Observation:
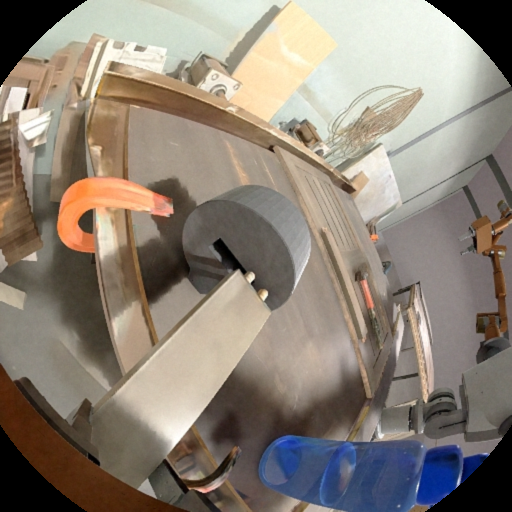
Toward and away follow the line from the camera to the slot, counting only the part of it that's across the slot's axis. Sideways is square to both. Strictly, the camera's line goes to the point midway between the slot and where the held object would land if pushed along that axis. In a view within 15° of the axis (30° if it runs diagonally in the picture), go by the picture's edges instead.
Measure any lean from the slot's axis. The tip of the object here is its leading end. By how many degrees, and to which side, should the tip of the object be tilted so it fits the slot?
2° to the left

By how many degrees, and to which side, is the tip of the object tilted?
2° to the right

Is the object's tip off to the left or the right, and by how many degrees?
The right, 2°

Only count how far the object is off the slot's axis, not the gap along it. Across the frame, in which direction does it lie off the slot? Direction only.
right
